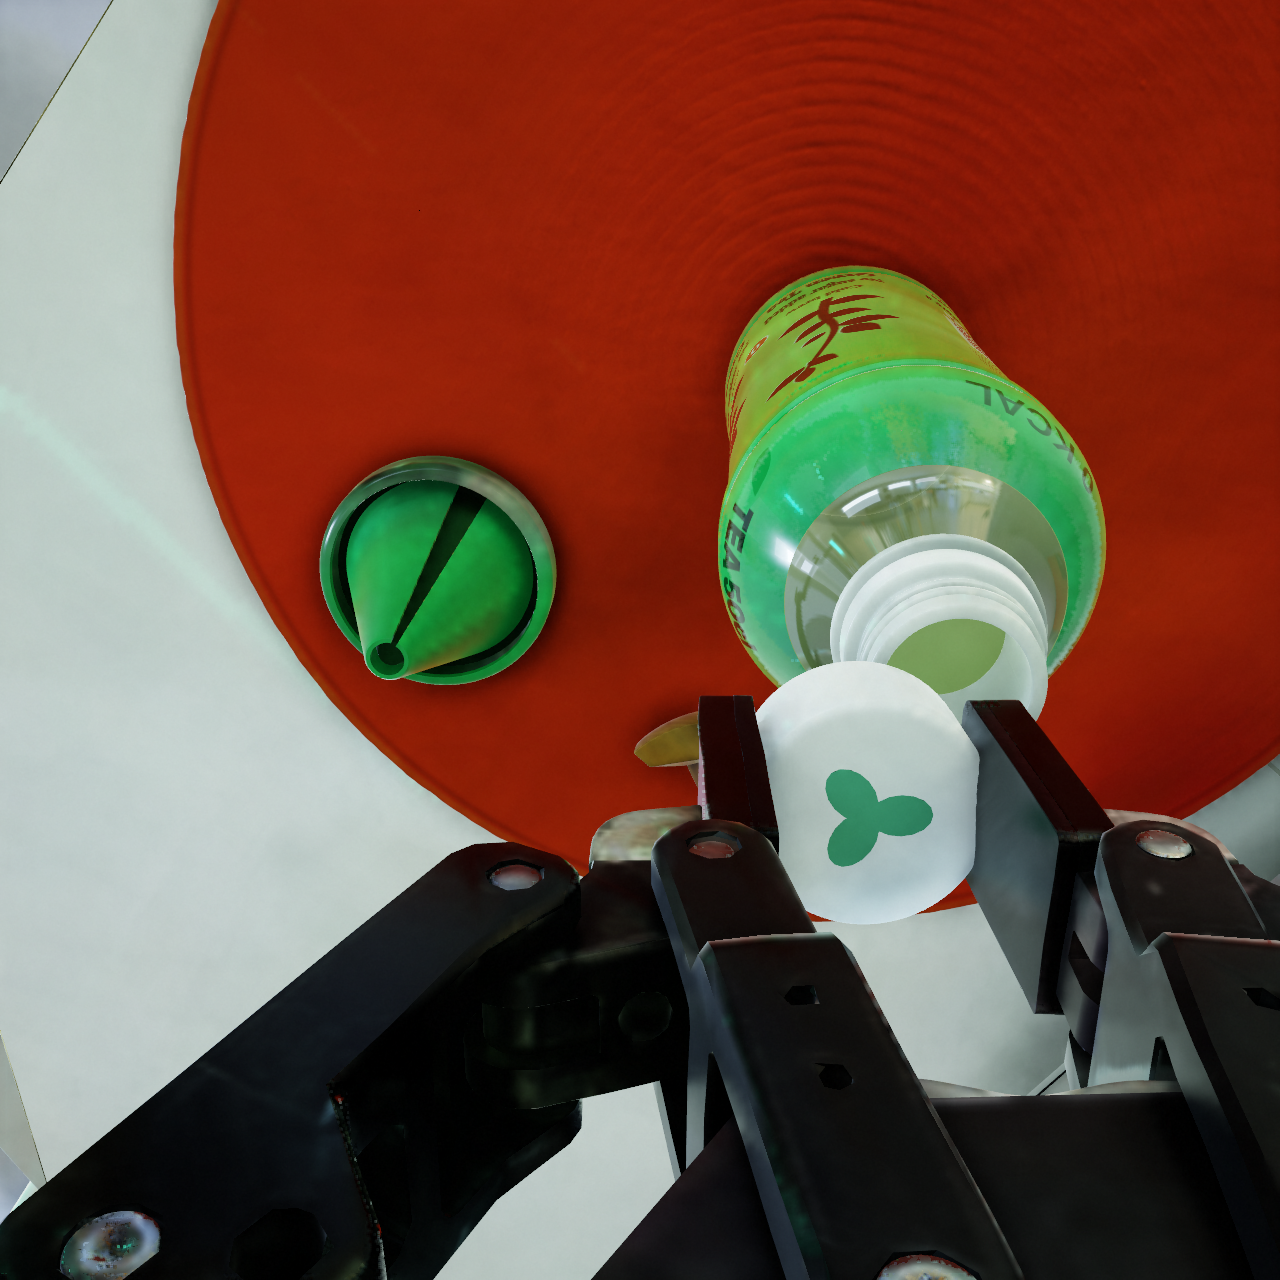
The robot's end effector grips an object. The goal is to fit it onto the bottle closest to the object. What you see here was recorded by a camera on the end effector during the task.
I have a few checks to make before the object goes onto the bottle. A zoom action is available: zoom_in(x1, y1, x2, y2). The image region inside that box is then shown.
zoom_in(500, 450, 1210, 1160)
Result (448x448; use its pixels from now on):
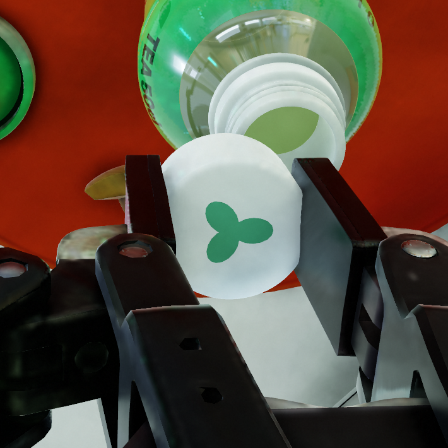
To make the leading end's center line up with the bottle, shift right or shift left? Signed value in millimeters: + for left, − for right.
-16.5
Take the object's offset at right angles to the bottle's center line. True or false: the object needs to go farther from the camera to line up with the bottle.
False
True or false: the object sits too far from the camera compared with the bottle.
True
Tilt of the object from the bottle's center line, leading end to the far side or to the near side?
far side
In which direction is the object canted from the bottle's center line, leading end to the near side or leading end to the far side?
far side
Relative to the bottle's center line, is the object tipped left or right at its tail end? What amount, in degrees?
right, 6°
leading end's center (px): [220, 200]
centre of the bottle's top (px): [288, 150]
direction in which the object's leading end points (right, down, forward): [-0.01, -0.27, 0.96]
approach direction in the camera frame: [0.07, -0.39, 0.92]
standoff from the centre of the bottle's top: 13.4 mm
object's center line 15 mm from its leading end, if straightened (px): [226, 237]
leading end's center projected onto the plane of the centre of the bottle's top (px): [216, 172]
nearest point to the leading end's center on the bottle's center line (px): [297, 177]
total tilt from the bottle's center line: 8°
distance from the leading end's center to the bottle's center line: 16.6 mm
